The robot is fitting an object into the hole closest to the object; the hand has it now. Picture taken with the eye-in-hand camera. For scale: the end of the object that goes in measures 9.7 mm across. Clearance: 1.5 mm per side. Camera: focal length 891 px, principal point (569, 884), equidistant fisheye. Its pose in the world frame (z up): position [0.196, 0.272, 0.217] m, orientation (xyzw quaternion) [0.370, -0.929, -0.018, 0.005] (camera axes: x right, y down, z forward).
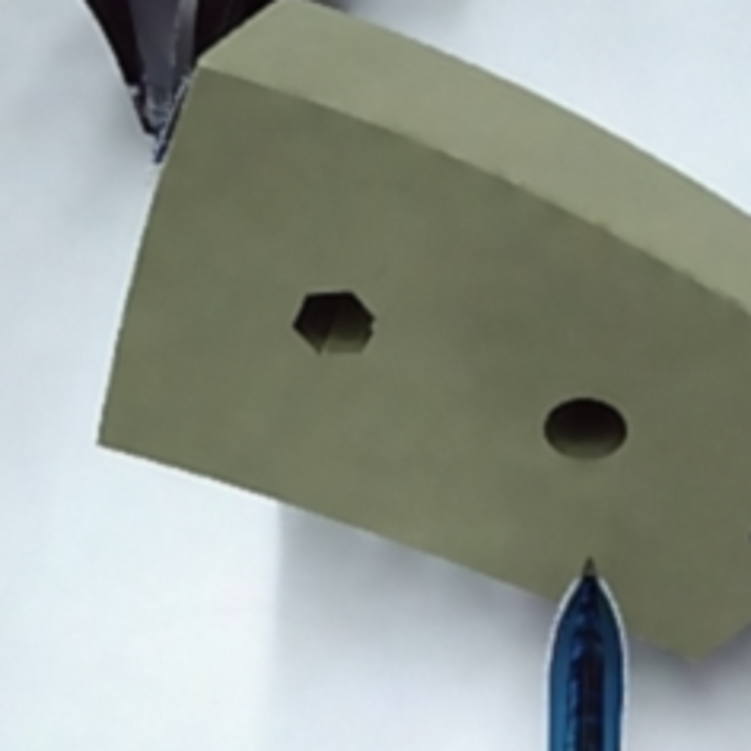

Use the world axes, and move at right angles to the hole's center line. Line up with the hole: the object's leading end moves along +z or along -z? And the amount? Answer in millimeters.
0 mm
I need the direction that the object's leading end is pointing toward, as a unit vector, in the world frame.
[0.59, -0.67, -0.46]
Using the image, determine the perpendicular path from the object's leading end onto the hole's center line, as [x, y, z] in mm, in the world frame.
[1.3, 1.0, 0.2]
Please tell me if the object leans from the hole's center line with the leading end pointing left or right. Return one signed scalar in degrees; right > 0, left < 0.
-1
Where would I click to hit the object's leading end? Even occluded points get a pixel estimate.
(590, 557)
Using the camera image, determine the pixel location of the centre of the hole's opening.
(585, 430)
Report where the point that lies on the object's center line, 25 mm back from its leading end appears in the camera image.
(585, 703)
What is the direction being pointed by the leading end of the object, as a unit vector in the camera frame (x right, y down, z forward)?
[0.03, -0.90, 0.43]
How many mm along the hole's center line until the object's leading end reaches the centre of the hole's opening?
27 mm
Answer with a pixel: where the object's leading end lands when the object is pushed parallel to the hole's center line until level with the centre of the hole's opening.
(595, 431)
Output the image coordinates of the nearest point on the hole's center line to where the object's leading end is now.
(578, 556)
